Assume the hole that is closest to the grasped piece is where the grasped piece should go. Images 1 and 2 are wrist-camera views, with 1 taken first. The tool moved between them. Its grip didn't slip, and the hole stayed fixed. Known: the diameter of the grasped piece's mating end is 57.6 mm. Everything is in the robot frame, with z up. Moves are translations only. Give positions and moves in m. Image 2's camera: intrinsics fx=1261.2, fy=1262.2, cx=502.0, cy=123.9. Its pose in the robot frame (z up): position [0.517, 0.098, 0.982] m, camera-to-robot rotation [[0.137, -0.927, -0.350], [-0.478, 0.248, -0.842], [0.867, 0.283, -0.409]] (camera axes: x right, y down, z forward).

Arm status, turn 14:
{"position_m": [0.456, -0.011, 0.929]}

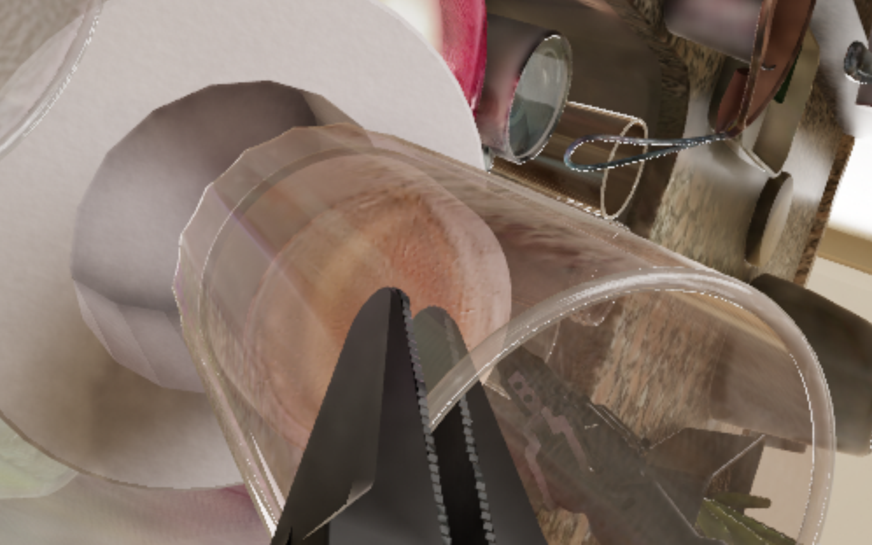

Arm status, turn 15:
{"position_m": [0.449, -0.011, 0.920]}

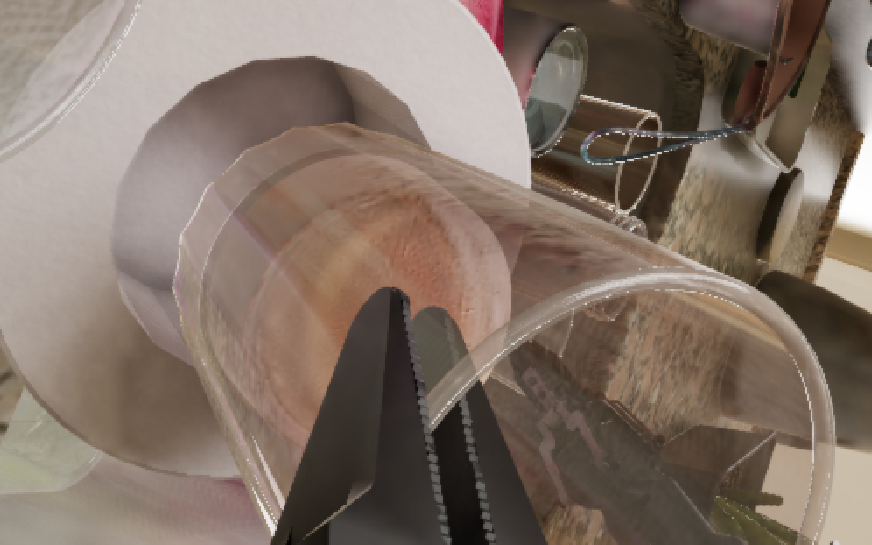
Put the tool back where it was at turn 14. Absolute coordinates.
[0.456, -0.011, 0.929]
